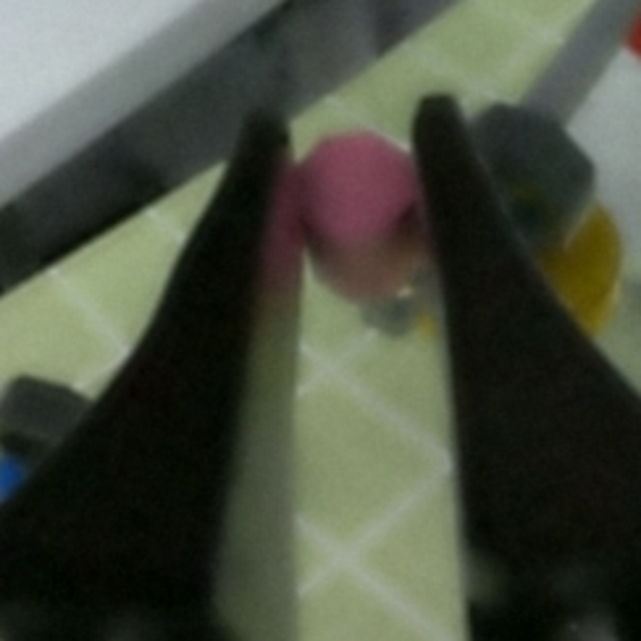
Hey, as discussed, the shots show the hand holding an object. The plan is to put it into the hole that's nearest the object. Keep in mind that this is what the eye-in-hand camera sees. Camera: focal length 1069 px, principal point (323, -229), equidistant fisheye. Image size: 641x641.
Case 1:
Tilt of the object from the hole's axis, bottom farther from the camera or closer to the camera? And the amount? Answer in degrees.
15° farther

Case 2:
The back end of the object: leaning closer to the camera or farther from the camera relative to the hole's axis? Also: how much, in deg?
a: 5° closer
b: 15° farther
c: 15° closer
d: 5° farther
c

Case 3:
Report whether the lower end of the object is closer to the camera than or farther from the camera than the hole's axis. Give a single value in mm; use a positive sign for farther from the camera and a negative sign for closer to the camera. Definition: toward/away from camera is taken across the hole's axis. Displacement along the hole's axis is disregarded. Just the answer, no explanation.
-9.2

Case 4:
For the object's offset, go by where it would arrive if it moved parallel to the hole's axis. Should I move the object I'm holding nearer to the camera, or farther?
I should move it farther.
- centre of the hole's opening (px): (402, 280)
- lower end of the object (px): (376, 317)
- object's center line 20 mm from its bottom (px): (368, 270)
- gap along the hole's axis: 2.7 mm
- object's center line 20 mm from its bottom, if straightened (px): (364, 242)
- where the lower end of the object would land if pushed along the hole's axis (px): (378, 326)
